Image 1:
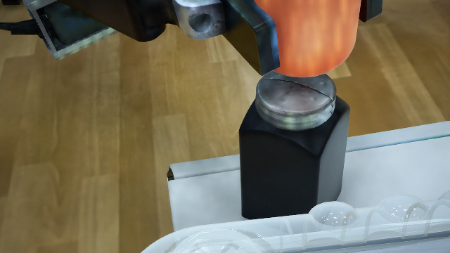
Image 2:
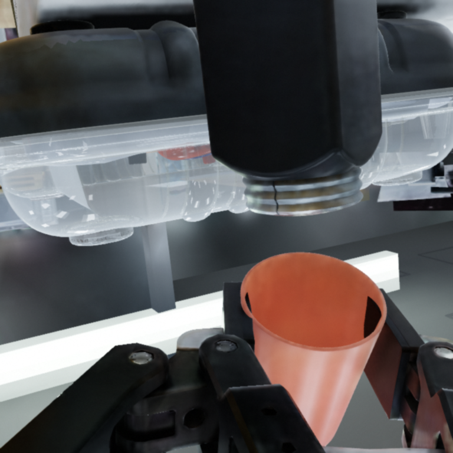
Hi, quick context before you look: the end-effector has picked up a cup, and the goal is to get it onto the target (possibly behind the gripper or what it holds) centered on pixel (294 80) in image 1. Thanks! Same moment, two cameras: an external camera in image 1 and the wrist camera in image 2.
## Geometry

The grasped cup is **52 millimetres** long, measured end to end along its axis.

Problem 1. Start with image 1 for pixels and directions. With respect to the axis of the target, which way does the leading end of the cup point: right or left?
Left
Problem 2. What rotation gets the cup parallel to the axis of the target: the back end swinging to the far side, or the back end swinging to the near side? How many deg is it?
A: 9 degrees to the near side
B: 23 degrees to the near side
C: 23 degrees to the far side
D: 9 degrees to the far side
C
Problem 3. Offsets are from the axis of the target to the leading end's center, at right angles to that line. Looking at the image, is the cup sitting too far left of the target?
No
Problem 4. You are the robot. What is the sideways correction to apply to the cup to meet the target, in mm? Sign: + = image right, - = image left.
-2 mm
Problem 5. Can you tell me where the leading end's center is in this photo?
(298, 29)
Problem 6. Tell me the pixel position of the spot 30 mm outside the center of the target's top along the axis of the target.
(294, 12)
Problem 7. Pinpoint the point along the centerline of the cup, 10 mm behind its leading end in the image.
(301, 13)
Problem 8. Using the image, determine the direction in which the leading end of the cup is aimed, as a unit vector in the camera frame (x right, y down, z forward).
[-0.01, 0.45, 0.89]
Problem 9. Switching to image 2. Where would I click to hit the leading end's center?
(313, 294)
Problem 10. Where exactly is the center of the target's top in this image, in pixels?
(305, 212)
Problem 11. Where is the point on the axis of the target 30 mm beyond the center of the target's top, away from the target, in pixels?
(313, 319)
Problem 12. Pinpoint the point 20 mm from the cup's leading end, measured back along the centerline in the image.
(304, 345)
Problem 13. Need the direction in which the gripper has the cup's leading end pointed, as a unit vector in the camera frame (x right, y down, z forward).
[0.05, -0.83, -0.55]
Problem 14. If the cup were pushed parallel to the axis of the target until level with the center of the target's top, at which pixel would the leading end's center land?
(306, 211)
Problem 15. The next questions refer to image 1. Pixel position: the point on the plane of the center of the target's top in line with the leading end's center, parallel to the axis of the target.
(298, 82)
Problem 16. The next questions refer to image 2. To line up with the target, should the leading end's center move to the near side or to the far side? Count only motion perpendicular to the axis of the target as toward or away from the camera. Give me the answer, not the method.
Near side
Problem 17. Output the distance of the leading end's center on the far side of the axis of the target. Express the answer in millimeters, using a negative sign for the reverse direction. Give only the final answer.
+2
